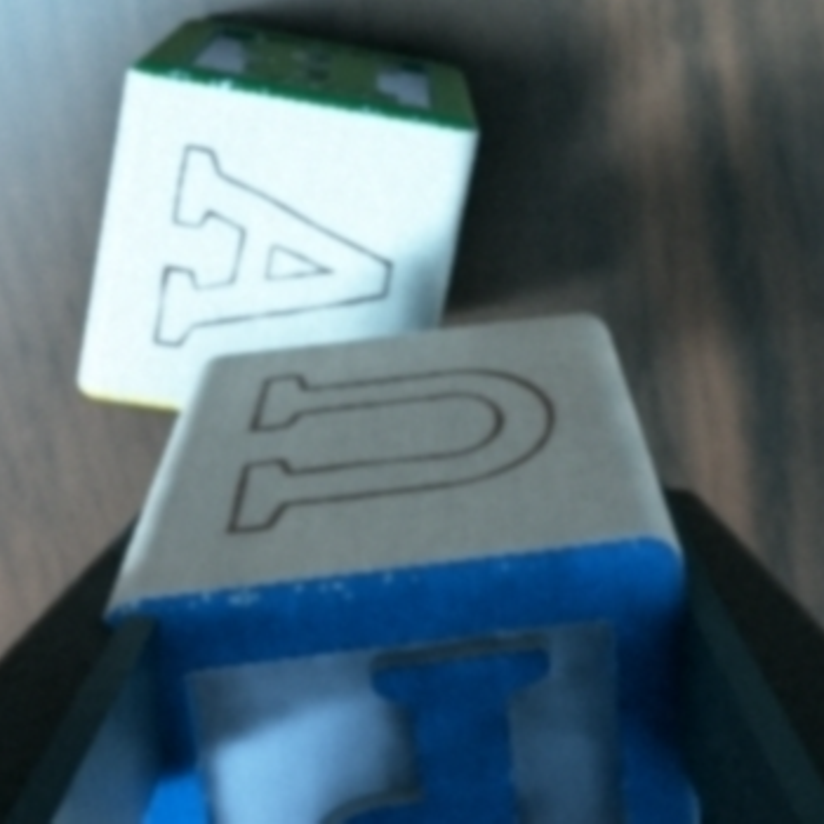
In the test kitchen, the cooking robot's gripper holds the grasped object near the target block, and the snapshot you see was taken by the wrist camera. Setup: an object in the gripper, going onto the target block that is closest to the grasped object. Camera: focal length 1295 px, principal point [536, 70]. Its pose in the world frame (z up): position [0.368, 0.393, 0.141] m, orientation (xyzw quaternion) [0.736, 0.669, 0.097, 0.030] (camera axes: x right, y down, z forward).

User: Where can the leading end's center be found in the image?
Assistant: [422, 511]

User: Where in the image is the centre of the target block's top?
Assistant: [276, 262]

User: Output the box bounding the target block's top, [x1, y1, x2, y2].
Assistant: [74, 60, 479, 449]

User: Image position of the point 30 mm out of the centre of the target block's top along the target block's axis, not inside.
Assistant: [232, 410]

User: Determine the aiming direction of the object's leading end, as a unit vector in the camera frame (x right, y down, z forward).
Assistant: [-0.08, -0.23, 0.97]

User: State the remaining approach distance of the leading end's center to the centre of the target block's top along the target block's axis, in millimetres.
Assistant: 18 mm

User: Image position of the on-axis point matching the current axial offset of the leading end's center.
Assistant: [253, 339]

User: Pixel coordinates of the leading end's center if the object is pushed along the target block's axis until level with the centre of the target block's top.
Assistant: [419, 411]

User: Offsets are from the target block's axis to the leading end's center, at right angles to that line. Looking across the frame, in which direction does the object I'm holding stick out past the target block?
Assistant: To the right.

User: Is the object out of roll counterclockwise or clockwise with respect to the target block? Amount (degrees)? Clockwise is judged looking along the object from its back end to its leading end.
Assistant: counterclockwise, 17°

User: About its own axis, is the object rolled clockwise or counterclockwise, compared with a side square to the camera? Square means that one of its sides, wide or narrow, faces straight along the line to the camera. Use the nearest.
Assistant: counterclockwise

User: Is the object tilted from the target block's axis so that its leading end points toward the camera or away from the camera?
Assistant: toward

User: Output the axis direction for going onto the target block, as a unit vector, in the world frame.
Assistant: [0.00, 0.00, -1.00]

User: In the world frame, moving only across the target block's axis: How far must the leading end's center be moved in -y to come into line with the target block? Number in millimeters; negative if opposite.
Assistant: +11

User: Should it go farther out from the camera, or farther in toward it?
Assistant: Farther in toward the camera, 13 mm.

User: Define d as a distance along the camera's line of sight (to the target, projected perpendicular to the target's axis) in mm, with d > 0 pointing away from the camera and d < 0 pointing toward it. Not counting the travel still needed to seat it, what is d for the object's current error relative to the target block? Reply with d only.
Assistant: 13

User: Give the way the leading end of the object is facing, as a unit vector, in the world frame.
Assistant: [-0.05, 0.02, -1.00]

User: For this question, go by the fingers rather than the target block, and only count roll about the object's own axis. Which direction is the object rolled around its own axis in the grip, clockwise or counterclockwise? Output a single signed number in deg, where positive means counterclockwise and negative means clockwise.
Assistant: +7
